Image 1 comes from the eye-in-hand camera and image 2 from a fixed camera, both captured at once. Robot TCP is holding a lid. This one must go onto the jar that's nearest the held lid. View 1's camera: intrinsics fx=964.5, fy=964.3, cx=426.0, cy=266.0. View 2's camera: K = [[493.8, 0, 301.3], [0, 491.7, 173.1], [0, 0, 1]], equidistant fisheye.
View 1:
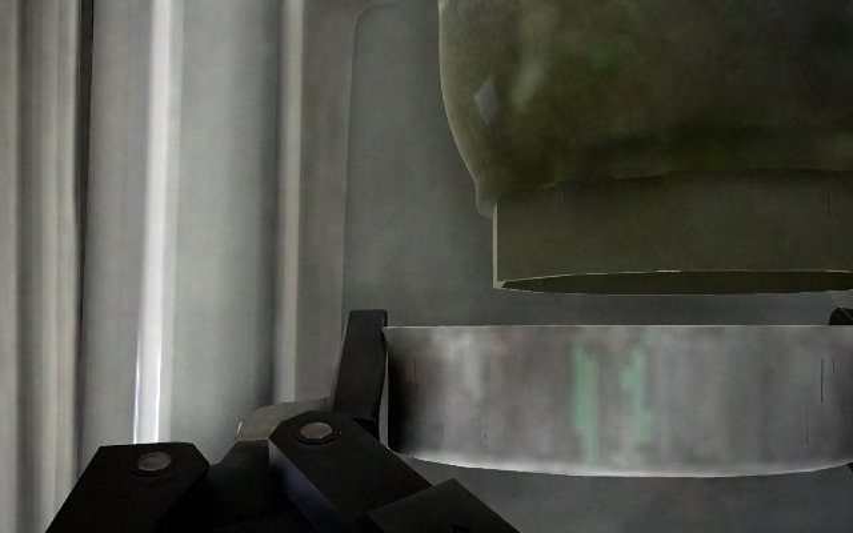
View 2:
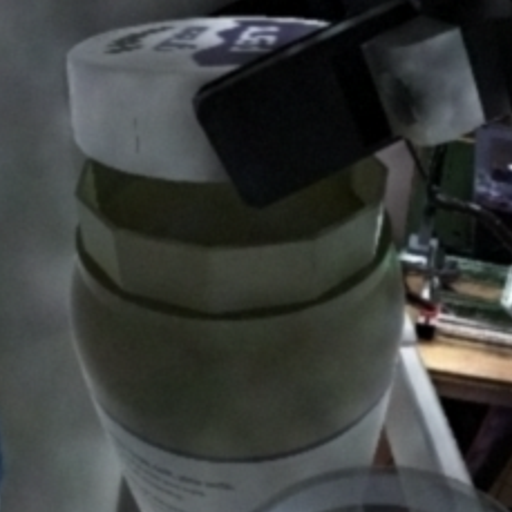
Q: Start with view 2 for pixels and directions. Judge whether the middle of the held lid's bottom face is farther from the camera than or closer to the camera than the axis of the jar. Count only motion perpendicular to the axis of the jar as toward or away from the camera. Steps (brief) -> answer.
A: View 2: leading end at (232, 113), jar at (230, 162)
View 1: leading end at (612, 326), jar at (697, 287)
Let g be the gap along the axis, d the offset away from view 2's camera, and s the offset to the right in view 2
s ≈ 0.7 mm
In view 2 it looks 11.8 mm out along the axis: 0.92 g + 0.4 d = 11.8
In view 1 it looks -13.3 mm across the axis (right is positive): -0.93 d + 0.36 s = -13.3
Solving: g = 6.5 mm, d = 14.6 mm
=> Farther
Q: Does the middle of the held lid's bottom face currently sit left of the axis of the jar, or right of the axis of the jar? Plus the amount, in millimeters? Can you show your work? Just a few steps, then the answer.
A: Leading end at (232, 113), jar at (230, 162)
Gap along the axis ≈ 6.4 mm
Pushed straight on, it lands at (233, 138)
Its miss has a component of 3.1 px right
Scale that way ≈ 4.32 px/mm
Offset = 3.1 / 4.32 = 0.7 mm
=> 0.7 mm right
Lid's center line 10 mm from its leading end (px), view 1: (613, 388)
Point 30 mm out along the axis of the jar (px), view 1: (700, 471)
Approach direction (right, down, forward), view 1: [0.00, -1.00, 0.07]
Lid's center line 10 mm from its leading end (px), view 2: (232, 73)
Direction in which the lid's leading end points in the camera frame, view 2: [-0.03, 0.90, 0.42]
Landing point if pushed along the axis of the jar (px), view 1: (611, 286)
